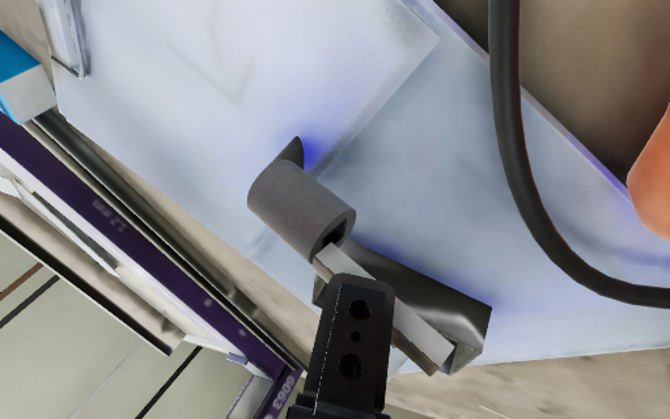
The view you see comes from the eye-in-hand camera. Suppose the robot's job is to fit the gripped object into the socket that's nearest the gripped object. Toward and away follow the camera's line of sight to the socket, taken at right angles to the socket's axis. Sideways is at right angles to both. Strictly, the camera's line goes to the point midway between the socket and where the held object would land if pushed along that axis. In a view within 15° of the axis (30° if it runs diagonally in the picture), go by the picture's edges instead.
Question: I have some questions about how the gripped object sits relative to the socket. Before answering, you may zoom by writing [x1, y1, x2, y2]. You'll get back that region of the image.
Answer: [240, 170, 380, 310]
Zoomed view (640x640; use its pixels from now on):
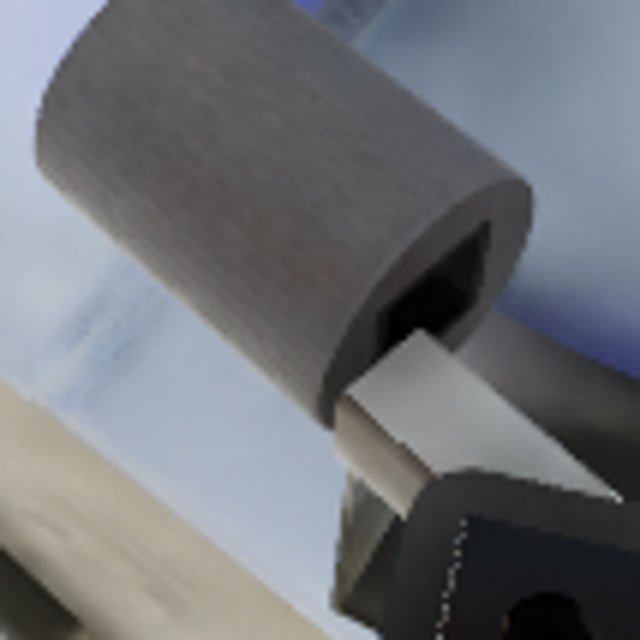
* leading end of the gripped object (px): (377, 392)
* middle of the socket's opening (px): (430, 308)
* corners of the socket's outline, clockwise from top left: (387, 311), (481, 231), (470, 305), (381, 383)
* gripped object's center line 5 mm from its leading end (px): (421, 431)
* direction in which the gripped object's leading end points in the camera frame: [-0.72, -0.58, 0.38]
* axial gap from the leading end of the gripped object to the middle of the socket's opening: 2.1 mm
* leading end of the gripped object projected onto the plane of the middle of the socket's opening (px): (359, 377)
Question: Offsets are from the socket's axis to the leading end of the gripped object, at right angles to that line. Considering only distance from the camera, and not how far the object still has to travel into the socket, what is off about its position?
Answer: It is too close to the camera
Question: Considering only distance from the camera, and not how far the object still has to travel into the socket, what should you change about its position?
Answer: Move it farther from the camera
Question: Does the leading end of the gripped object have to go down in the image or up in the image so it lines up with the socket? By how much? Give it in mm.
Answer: up, 8.2 mm
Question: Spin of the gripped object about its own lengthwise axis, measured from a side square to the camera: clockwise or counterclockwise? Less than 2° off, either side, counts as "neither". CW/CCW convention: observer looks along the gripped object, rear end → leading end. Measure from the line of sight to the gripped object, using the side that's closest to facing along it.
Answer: clockwise
